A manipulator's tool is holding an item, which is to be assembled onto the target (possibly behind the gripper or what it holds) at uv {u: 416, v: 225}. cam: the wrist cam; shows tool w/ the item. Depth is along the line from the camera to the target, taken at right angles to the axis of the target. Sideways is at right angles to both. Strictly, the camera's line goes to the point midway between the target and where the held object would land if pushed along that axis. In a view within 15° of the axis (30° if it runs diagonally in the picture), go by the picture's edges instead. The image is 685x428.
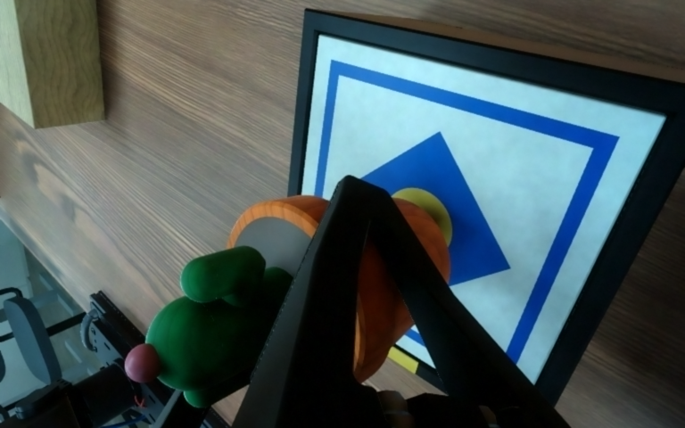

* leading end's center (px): (397, 255)
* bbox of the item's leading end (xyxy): [352, 196, 451, 313]
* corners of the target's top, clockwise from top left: (317, 33), (668, 115), (516, 422), (290, 279)
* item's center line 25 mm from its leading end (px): (354, 274)
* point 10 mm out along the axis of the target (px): (403, 233)
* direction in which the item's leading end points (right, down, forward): [0.67, -0.17, 0.73]
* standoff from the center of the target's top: 14.4 mm
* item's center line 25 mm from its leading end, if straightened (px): (358, 283)
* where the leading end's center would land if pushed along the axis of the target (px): (416, 242)
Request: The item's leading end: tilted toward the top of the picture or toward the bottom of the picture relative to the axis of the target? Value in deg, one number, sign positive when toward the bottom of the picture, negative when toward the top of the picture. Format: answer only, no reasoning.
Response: 7
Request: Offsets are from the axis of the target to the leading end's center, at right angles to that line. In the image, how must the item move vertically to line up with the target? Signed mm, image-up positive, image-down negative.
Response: +5.7 mm
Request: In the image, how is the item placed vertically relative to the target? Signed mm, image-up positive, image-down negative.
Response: -5.7 mm
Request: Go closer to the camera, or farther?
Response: Closer.
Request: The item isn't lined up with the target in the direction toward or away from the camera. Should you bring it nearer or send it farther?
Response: Nearer
